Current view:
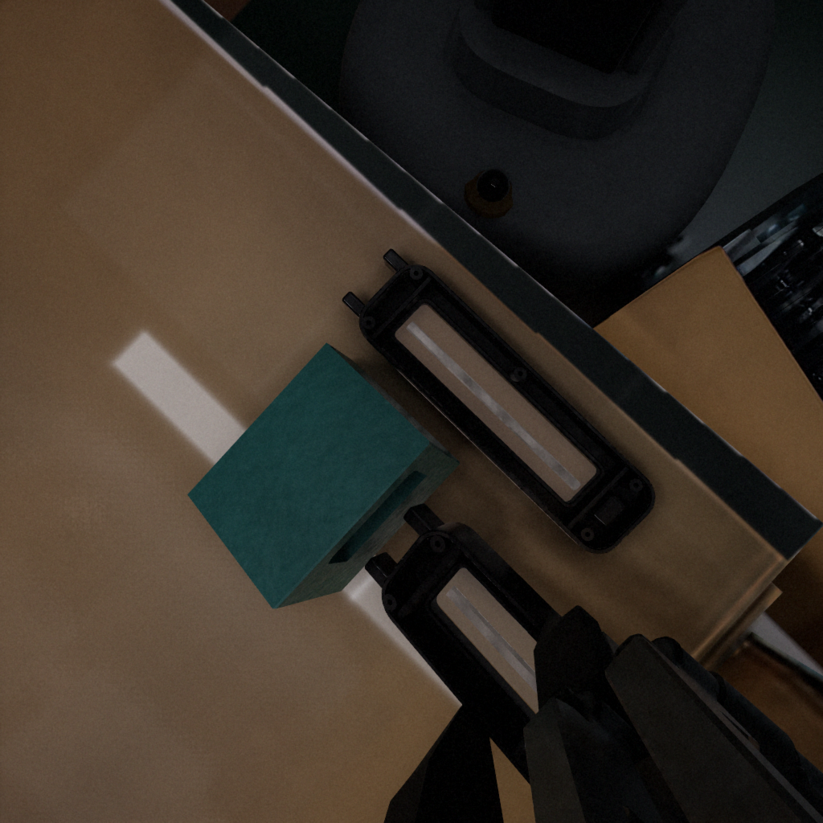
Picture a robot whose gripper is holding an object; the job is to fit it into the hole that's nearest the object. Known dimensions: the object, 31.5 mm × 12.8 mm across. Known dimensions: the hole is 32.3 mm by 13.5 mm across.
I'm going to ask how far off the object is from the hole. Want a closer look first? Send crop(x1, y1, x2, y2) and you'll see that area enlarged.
crop(240, 400, 610, 770)
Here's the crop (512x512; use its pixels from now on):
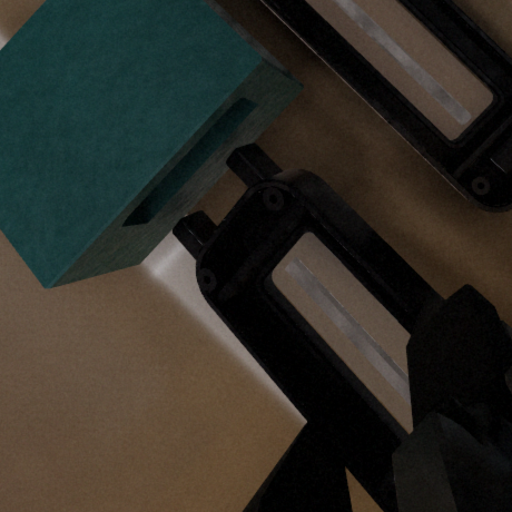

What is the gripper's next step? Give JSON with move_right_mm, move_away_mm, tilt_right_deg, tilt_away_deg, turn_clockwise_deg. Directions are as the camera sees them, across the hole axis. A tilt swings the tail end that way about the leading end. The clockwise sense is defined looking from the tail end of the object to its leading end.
{"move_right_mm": 0.1, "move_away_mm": -14.8, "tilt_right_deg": 0, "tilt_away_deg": 1, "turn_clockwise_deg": 17}

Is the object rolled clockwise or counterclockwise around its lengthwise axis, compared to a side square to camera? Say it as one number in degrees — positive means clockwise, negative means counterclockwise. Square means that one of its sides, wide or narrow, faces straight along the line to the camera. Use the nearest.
-30

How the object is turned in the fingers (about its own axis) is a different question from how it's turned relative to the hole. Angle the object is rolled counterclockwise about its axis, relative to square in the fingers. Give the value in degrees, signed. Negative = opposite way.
11

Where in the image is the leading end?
(212, 186)

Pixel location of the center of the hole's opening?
(191, 163)

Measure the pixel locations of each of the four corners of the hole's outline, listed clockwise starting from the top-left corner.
(240, 96), (259, 103), (147, 223), (117, 227)

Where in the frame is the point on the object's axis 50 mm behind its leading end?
(397, 387)

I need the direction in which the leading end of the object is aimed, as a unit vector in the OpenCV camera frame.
[-0.68, -0.63, 0.38]

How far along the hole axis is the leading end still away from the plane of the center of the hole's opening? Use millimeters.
3 mm

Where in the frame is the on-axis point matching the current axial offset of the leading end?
(200, 173)
